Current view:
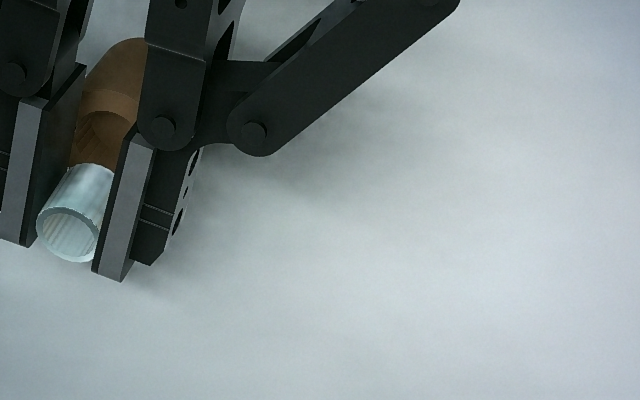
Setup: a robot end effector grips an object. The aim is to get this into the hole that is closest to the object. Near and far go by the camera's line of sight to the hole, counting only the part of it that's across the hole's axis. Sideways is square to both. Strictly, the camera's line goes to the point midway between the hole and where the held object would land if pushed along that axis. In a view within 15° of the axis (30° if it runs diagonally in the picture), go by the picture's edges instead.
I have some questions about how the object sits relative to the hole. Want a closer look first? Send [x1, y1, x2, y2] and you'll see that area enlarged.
[0, 90, 230, 320]
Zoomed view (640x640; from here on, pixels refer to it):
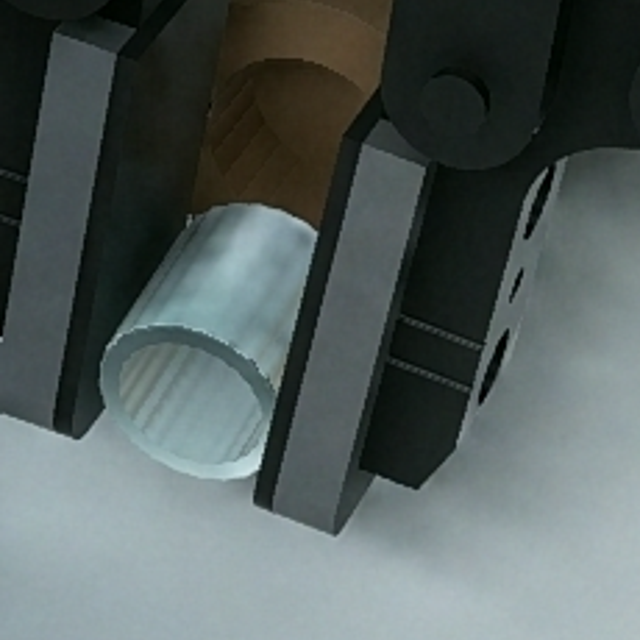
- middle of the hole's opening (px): [302, 146]
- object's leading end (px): [270, 276]
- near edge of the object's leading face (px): [312, 220]
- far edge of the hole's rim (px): [254, 211]
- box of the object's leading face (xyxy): [179, 197, 361, 354]
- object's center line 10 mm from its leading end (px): [222, 352]
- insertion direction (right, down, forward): [0.25, -0.50, 0.83]
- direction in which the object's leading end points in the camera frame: [0.28, -0.60, 0.75]
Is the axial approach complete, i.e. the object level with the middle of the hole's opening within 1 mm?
no
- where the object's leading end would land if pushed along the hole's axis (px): [321, 205]
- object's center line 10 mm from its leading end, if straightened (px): [225, 339]
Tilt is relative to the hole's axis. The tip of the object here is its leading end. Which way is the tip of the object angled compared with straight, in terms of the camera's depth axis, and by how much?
Toward the camera, 7°
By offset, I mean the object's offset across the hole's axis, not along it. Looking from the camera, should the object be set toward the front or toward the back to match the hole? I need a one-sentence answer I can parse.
It should be set toward the front.
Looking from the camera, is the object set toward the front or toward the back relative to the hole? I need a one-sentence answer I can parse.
It is set toward the back.
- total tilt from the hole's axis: 8°
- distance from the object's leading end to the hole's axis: 5.5 mm
